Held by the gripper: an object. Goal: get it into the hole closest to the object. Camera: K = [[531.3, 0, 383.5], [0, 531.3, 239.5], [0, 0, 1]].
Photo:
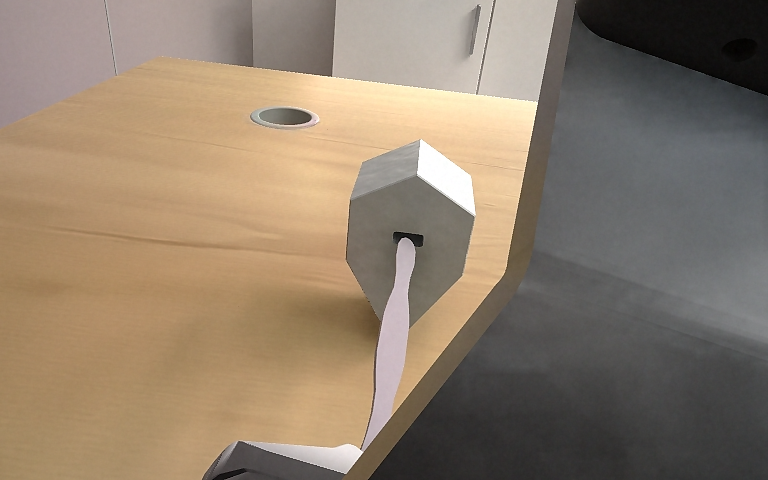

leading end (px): [408, 239]
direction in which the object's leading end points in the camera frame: [0.12, -0.52, 0.84]

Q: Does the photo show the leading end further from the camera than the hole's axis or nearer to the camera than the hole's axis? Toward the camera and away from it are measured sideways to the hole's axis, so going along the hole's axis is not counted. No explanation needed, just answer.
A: nearer

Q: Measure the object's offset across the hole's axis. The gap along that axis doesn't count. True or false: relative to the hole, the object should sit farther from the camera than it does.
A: True

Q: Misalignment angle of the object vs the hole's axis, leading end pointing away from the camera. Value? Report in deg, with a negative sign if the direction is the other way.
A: -2

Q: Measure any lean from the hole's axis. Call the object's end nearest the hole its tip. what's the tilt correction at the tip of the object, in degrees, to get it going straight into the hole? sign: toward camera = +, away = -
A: -2°
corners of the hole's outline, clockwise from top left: [393, 231], [424, 235], [422, 247], [391, 243]
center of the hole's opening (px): [408, 239]
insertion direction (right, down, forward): [0.09, -0.50, 0.86]
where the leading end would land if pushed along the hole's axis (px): [409, 231]

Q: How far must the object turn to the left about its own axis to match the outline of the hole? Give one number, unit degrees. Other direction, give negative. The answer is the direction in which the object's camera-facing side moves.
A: +23

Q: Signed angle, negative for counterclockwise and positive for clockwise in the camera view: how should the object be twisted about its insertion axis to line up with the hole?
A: -23°
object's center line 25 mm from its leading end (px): [402, 275]
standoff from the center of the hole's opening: 6.4 mm
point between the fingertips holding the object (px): [364, 477]
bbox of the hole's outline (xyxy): [391, 231, 424, 247]
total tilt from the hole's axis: 2°
